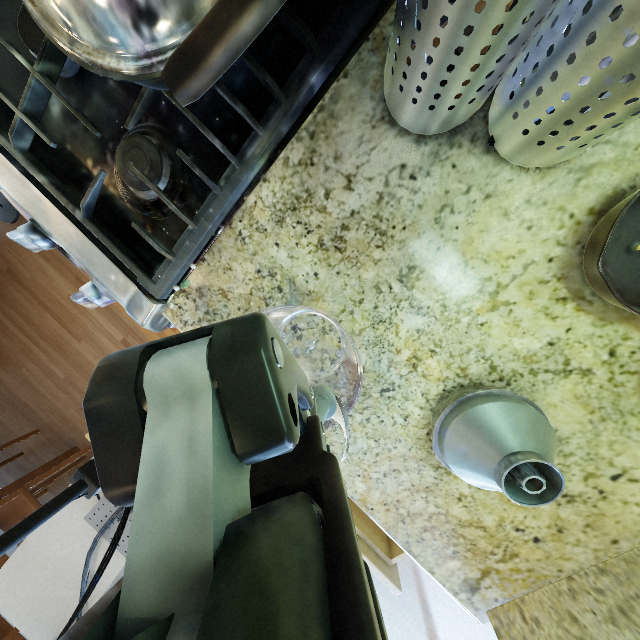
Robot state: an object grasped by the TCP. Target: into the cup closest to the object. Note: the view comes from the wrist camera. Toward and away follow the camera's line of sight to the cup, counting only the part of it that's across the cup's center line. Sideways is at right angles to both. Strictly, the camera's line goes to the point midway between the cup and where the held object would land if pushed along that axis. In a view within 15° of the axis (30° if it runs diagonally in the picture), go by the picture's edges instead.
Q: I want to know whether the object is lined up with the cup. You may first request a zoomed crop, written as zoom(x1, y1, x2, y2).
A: zoom(140, 160, 520, 540)
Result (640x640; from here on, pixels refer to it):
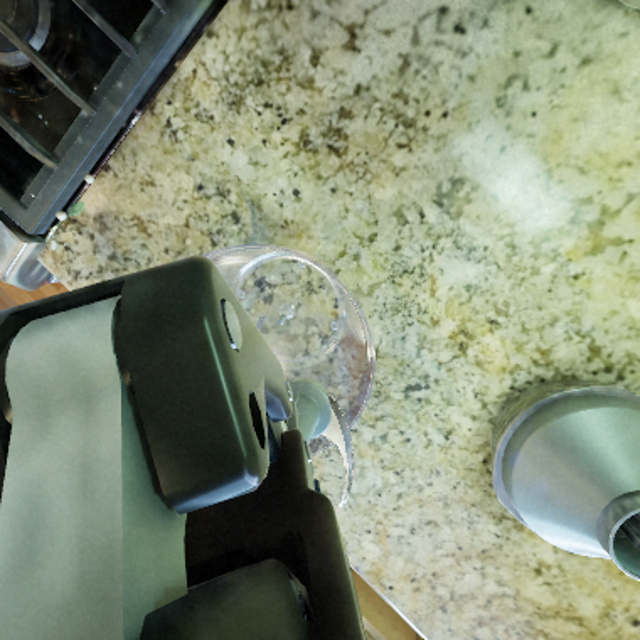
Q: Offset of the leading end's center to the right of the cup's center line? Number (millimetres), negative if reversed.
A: +34
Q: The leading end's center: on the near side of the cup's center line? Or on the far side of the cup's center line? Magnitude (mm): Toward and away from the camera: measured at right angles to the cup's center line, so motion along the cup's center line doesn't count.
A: far side, 1 mm
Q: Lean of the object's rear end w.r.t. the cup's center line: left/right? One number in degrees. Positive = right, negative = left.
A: -6.4
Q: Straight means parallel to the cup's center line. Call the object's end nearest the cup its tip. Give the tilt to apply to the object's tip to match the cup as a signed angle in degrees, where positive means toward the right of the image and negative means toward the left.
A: -6.4°
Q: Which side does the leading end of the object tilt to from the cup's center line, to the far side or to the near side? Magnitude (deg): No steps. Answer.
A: far side, 5.1 degrees
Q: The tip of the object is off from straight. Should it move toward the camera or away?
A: toward
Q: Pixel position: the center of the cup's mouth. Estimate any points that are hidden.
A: (256, 359)
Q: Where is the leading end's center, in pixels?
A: (306, 401)
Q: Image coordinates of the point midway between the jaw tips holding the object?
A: (279, 453)
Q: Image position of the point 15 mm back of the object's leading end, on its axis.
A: (300, 415)
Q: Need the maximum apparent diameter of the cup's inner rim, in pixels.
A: 225 px
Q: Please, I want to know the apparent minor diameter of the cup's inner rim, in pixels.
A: 205 px
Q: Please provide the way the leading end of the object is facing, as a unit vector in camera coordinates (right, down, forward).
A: [0.20, -0.03, 0.98]
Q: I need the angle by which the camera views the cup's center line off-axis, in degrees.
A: 29.4 degrees
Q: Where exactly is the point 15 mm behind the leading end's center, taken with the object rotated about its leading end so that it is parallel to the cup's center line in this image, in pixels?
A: (302, 419)
